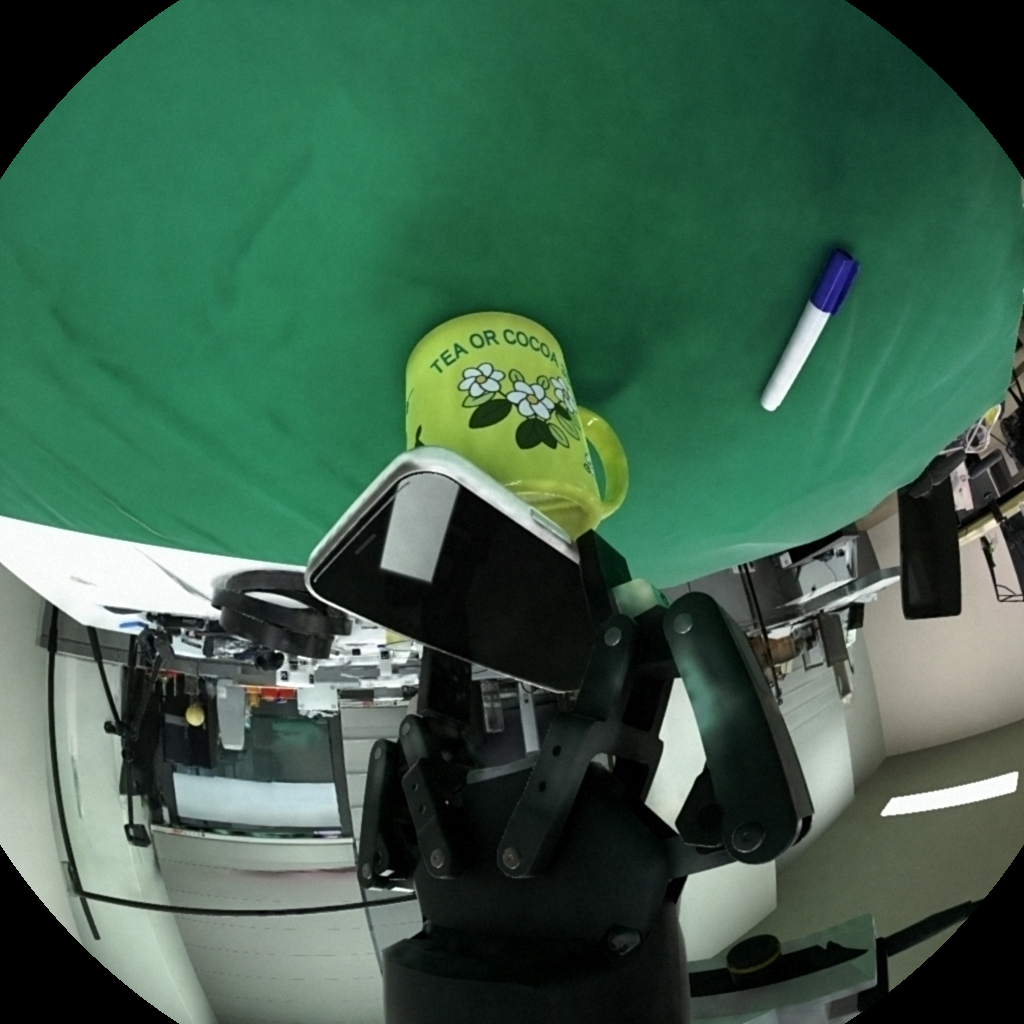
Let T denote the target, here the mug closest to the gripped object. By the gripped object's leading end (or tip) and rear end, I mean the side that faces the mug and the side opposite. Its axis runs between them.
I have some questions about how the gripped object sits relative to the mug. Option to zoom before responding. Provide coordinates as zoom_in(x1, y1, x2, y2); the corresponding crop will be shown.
zoom_in(260, 350, 730, 820)
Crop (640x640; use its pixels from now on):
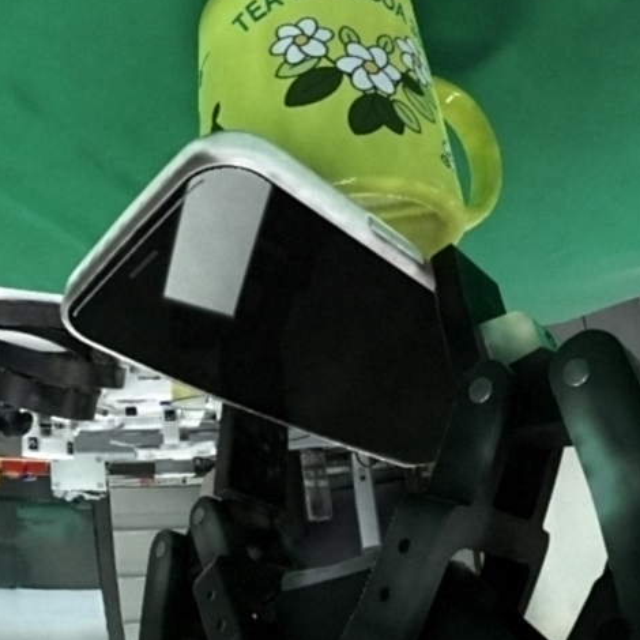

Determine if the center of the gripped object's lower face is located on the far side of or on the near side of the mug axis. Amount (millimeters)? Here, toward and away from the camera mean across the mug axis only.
14.3 mm to the near side

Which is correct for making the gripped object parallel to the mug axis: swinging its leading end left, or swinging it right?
Left

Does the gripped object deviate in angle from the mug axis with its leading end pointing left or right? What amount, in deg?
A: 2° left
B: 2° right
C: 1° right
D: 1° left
B

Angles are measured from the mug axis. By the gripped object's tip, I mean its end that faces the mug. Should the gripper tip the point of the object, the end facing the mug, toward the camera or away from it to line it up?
Toward the camera

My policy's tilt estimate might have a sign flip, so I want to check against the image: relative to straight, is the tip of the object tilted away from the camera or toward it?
The tip is tilted away from the camera.

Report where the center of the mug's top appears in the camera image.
[336, 251]

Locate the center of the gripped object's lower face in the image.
[331, 327]

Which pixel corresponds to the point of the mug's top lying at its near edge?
[329, 185]

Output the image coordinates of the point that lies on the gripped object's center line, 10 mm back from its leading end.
[334, 358]

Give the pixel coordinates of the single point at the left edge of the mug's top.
[206, 268]

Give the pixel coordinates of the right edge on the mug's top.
[465, 233]

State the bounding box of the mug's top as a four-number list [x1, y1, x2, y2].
[203, 183, 466, 296]

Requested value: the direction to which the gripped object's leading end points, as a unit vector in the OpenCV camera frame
[-0.08, -0.68, 0.72]

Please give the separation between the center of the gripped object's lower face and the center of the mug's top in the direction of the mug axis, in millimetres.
28.2

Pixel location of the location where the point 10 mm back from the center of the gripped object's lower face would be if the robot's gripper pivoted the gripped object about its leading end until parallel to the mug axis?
[336, 363]

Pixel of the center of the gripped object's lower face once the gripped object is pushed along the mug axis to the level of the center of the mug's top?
[319, 233]

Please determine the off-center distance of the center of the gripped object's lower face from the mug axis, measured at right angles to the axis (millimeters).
14.9
